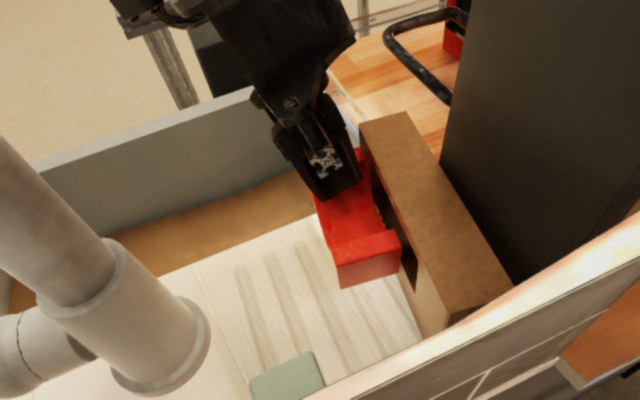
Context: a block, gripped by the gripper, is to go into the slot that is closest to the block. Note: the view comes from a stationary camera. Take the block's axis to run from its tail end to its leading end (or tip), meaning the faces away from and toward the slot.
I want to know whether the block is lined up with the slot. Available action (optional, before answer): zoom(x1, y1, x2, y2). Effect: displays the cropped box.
zoom(260, 100, 510, 350)
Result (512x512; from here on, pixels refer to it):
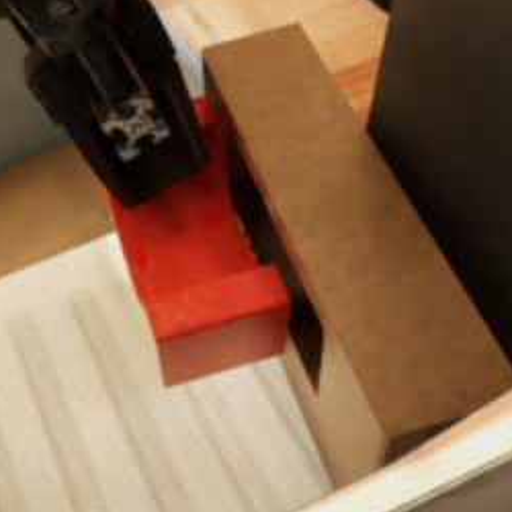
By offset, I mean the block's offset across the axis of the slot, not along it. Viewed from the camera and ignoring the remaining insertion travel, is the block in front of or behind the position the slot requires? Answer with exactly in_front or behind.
behind
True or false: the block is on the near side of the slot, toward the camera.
False
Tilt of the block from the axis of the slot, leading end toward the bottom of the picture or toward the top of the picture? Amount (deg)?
0°
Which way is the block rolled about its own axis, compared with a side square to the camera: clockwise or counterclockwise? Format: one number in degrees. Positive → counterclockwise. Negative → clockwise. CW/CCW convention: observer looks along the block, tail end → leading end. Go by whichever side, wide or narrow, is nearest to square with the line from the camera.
30
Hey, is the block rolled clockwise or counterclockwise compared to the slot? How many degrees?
6° clockwise
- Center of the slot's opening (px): [269, 252]
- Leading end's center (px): [243, 220]
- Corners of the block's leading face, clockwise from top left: [203, 93], [292, 301], [285, 355], [206, 159]
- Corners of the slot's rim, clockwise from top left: [225, 118], [324, 331], [317, 399], [229, 195]
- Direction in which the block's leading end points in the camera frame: [0.96, -0.27, 0.05]
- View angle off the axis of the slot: 78°
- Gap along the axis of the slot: 1.4 mm
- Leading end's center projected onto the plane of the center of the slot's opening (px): [249, 219]
